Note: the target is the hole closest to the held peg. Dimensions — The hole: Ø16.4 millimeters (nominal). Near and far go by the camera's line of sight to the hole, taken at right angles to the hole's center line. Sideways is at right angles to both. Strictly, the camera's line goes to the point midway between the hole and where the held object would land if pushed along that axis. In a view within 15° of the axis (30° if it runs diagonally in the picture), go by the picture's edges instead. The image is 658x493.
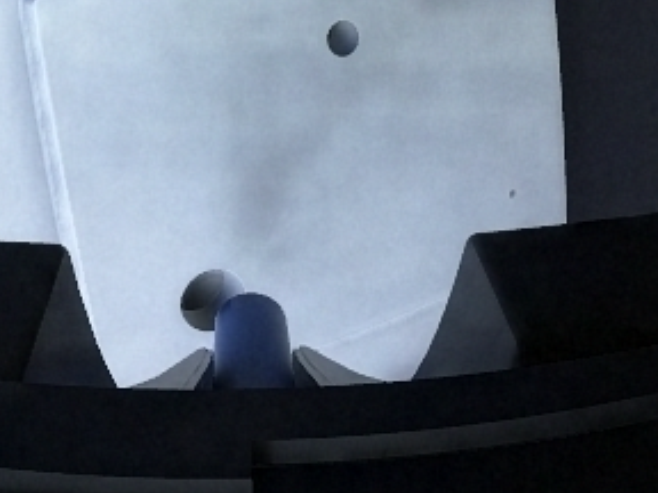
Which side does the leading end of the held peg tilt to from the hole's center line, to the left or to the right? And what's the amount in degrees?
right, 17°
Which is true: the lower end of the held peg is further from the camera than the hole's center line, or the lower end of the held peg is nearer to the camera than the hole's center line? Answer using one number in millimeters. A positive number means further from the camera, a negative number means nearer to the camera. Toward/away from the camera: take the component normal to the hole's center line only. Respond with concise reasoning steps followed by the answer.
Leading end at [250, 323], hole at [213, 300]
Gap along the axis ≈ 22.4 mm
Pushed straight in, it lands at [213, 288]
Its miss has a component of 9.1 px nearer to the camera
Scale that way ≈ 3.45 px/mm
Offset = 9.1 / 3.45 = 2.6 mm
Answer: -2.6
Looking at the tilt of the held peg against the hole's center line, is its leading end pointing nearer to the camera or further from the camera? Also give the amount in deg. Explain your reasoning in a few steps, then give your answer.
Leading end at [250, 323]
20 mm back along its center line: [252, 364]
If it were straight, that would be at [291, 361]
The difference has a component of 20.4 px nearer to the camera
At about 3.9 px/mm, that's 20.4 / 3.9 = 5.2 mm
Its tail end leans asin(5.2 / 20) = 15° that way, so its leading end points further from the camera
Answer: further, 15°
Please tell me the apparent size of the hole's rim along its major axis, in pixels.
67 px
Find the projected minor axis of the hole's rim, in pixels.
57 px
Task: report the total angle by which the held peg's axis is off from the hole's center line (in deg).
23°
